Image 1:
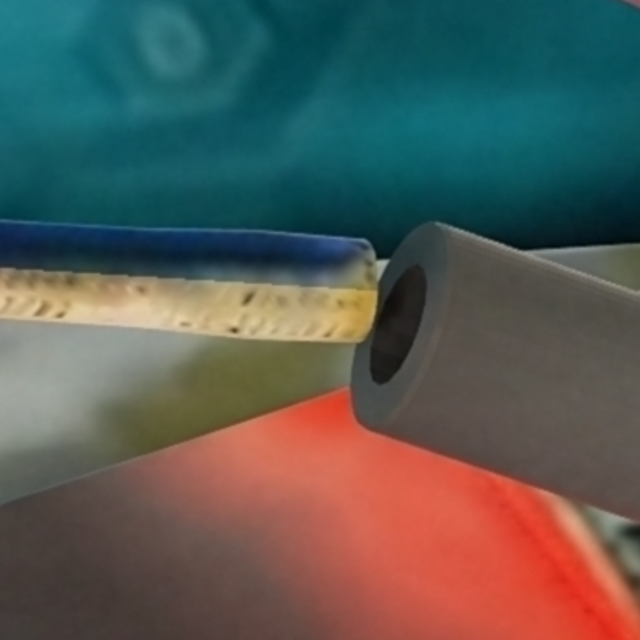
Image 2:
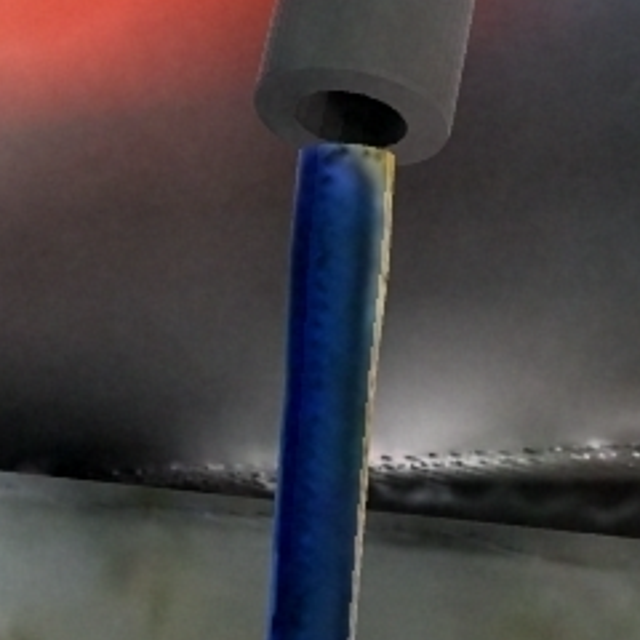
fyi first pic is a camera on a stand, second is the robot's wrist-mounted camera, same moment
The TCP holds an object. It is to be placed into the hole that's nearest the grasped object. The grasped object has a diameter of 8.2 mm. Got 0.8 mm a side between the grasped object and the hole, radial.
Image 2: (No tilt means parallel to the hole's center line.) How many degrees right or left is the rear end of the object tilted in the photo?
7° right.
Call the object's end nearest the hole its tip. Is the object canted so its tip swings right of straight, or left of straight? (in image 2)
Left
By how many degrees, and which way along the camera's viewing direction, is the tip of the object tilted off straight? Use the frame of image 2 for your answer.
13° toward the camera
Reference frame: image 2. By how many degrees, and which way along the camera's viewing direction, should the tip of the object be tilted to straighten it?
13° away from the camera
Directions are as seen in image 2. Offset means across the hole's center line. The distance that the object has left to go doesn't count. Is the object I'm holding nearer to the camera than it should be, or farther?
It's nearer than it should be.
